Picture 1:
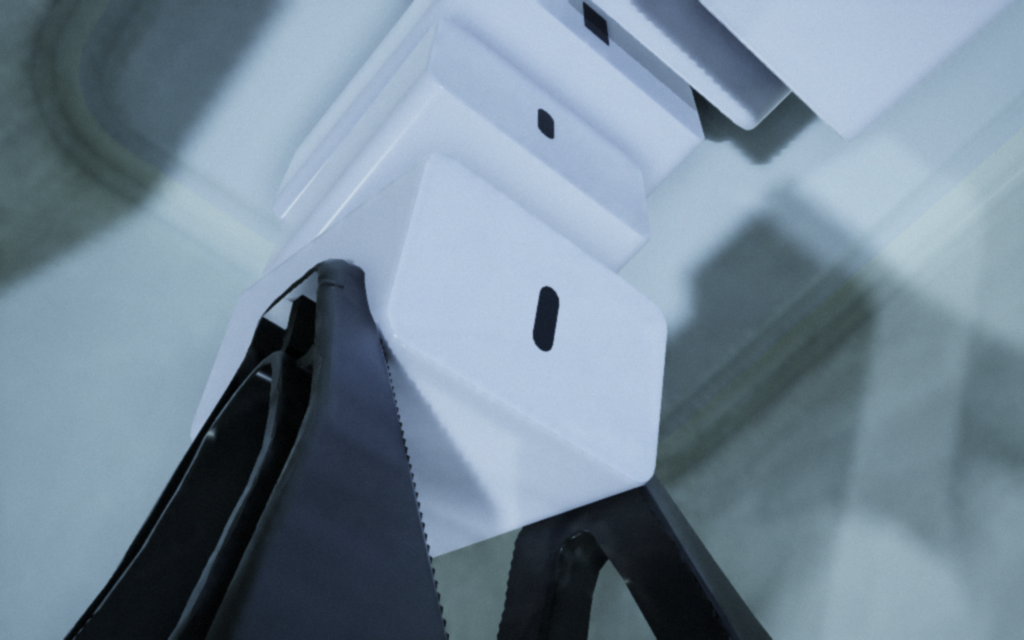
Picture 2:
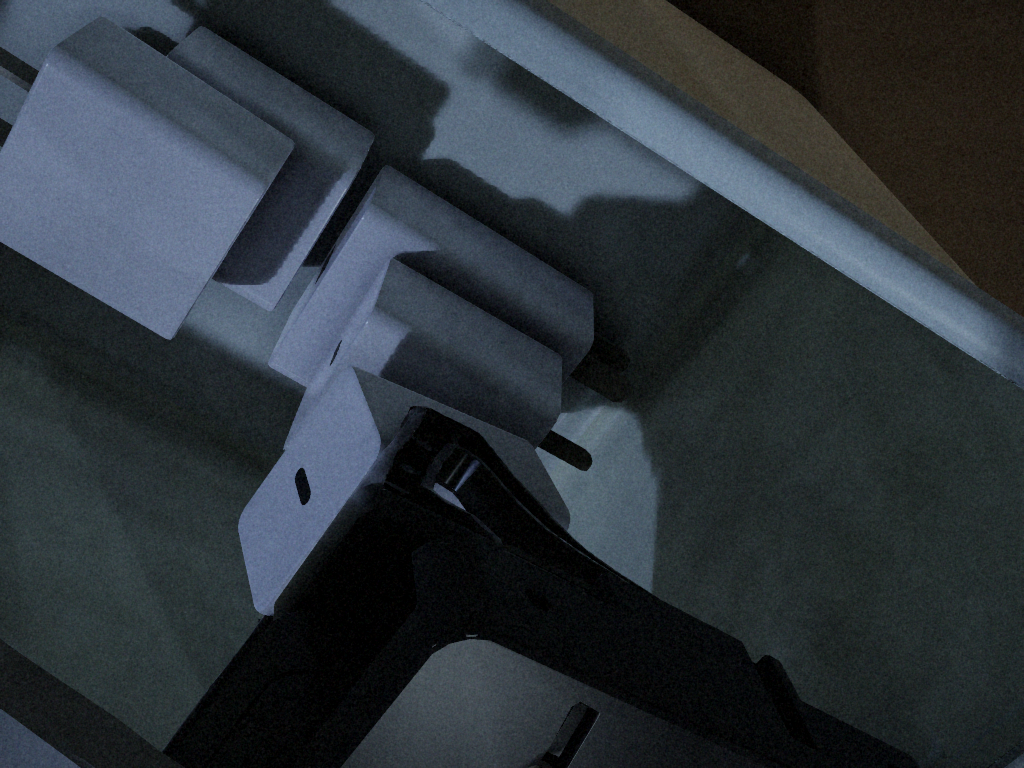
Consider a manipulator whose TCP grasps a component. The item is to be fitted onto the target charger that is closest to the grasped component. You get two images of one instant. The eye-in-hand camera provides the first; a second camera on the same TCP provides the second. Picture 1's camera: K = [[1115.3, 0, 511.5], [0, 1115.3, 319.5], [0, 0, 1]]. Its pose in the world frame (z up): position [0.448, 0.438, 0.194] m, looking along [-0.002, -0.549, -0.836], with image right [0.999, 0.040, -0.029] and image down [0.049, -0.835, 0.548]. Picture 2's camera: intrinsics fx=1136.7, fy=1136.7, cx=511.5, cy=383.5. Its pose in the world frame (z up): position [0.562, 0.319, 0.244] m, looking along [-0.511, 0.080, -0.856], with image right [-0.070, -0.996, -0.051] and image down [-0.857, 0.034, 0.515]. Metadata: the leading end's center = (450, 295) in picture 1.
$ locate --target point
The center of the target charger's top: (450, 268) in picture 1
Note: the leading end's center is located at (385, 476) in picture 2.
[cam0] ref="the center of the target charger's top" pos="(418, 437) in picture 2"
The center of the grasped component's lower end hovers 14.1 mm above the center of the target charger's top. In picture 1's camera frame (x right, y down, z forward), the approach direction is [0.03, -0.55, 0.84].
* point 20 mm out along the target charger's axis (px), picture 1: (439, 348)
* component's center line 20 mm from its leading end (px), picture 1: (419, 427)
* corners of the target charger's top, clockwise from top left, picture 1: (431, 77), (651, 241), (466, 425), (258, 294)
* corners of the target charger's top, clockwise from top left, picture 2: (369, 313), (560, 421), (461, 547), (280, 453)
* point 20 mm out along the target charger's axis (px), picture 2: (405, 498)
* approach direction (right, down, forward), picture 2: [0.05, -0.52, 0.86]
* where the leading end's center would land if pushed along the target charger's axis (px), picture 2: (395, 434)
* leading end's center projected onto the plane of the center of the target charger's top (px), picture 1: (457, 241)

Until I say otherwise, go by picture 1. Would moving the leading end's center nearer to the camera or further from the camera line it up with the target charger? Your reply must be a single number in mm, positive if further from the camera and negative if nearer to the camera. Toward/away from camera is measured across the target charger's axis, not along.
4.5

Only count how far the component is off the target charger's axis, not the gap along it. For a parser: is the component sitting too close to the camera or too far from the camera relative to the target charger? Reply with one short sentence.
It is too close to the camera.

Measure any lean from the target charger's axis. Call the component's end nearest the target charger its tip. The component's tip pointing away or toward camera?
toward

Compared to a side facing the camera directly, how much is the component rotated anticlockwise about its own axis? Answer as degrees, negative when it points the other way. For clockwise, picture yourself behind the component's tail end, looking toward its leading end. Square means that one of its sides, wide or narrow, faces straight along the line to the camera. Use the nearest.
-31

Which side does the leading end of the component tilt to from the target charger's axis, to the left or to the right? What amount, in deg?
right, 4°

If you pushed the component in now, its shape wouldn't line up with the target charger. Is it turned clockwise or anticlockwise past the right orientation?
It's turned clockwise past it.

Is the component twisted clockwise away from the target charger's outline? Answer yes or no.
Yes

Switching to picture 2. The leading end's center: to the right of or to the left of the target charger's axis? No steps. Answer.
left

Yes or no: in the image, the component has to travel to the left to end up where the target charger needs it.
No
